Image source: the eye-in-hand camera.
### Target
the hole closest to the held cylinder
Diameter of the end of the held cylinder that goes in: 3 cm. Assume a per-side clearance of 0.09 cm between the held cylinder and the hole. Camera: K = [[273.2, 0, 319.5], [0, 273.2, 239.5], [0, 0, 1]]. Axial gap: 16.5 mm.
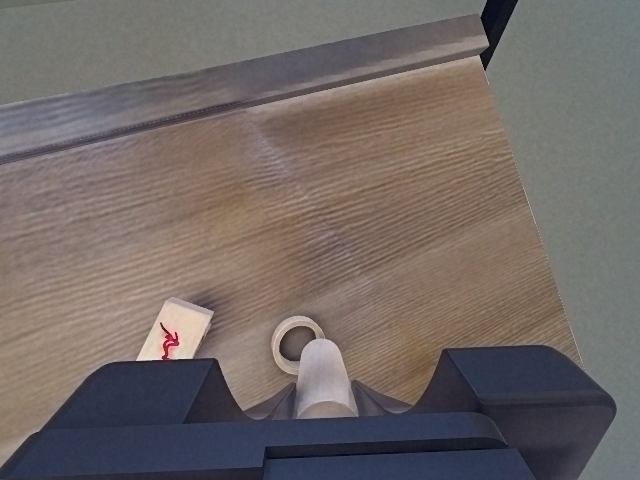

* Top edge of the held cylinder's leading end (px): (321, 338)
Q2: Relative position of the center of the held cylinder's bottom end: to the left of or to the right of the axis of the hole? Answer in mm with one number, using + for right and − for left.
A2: 12
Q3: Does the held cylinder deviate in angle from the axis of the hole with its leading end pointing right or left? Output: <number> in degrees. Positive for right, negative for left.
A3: 14
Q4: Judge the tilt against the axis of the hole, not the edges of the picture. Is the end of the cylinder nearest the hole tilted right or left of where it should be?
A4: right
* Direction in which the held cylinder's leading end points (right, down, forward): [-0.02, 0.08, 1.00]
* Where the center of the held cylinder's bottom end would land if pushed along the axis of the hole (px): (315, 351)
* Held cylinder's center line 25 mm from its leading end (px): (322, 373)
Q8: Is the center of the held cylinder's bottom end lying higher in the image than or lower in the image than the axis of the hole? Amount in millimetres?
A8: 5 mm lower
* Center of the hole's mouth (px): (300, 347)
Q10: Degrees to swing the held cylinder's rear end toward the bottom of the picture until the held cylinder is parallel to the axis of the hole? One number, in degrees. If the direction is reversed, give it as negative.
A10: 2
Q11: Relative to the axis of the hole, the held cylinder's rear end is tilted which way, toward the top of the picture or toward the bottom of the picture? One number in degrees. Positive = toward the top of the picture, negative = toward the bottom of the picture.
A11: 2
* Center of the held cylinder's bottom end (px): (321, 359)
